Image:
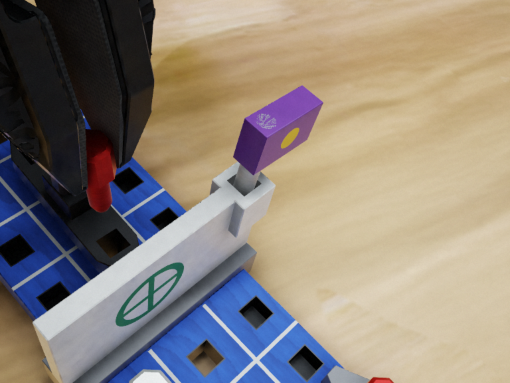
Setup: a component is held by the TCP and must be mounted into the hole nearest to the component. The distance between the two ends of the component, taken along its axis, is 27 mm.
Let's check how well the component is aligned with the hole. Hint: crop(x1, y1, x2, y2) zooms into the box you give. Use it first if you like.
crop(0, 100, 180, 280)
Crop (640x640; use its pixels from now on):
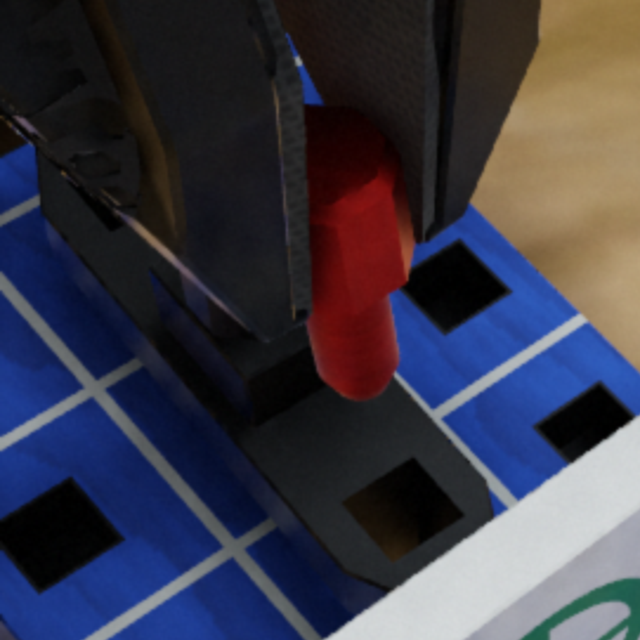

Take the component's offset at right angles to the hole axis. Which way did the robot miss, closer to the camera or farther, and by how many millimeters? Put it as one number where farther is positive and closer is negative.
+1 mm

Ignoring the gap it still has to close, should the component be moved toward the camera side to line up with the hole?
Yes

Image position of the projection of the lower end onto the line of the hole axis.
(394, 384)

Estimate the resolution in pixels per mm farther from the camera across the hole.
10.0

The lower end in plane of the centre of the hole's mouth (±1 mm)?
no

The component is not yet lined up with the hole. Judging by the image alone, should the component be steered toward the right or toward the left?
Toward the right

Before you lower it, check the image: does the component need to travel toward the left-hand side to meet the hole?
No

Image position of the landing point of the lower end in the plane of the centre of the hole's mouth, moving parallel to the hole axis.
(374, 505)

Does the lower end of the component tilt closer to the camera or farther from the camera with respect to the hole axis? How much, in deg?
closer, 4°

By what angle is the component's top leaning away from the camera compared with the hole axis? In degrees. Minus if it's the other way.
4

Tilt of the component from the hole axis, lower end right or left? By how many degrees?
right, 4°

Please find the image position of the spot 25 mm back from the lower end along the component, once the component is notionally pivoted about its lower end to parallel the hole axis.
(344, 188)

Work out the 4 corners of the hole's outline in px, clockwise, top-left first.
(340, 502), (413, 455), (465, 515), (392, 563)

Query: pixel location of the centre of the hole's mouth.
(403, 509)

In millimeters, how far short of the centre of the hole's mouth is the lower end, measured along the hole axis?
20 mm

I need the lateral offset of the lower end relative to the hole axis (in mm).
2 mm
